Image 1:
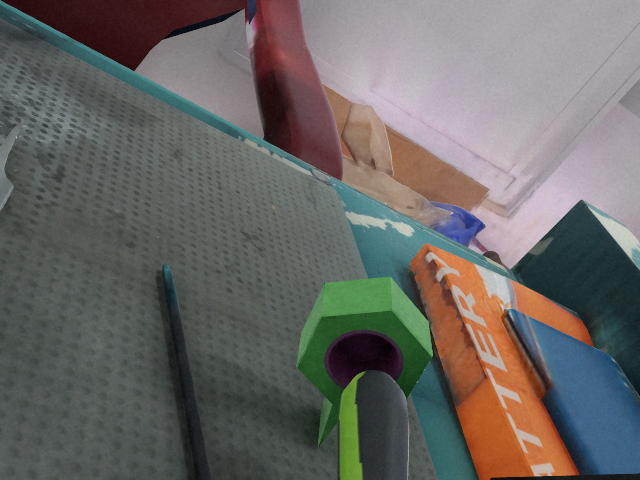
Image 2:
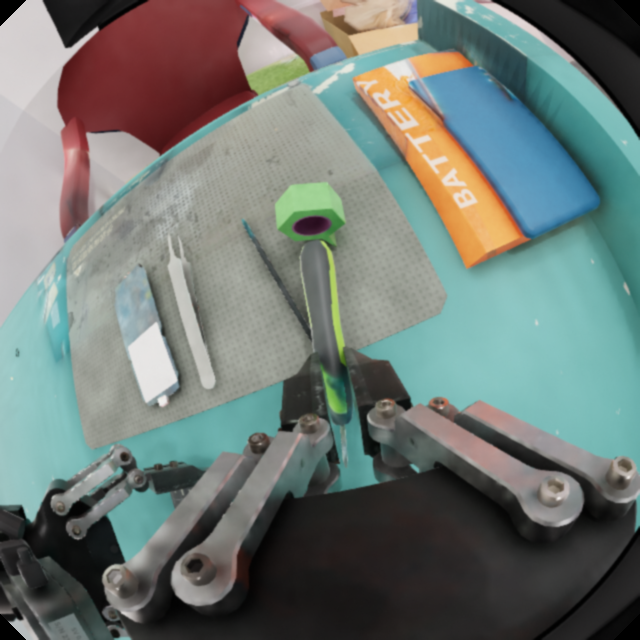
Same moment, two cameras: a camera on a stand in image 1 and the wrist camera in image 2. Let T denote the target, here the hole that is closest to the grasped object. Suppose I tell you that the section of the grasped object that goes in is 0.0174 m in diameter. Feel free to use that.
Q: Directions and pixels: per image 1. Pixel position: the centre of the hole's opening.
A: [363, 362]

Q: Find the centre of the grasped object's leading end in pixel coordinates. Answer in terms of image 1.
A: [373, 385]

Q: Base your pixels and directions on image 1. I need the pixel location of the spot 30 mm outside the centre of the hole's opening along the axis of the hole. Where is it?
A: [363, 437]

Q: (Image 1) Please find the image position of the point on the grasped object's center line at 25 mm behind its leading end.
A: [374, 455]

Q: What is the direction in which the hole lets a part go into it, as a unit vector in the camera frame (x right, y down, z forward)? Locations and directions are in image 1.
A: [0.06, -0.46, 0.89]

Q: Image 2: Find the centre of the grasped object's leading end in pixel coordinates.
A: [314, 243]

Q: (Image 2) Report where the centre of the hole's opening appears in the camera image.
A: [311, 226]

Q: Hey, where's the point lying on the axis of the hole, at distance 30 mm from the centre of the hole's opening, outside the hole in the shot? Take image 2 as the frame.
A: [318, 275]

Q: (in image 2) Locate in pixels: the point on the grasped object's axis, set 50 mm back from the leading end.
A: [328, 336]

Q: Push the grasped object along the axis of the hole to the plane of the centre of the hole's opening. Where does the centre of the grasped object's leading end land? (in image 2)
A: [311, 223]

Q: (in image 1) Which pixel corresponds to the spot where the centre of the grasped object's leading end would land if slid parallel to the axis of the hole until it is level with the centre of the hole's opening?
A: [372, 355]

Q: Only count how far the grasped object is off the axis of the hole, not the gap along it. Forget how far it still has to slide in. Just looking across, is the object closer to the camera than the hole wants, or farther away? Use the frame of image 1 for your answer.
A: closer

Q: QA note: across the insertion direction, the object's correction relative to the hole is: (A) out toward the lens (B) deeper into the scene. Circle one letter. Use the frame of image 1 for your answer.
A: B
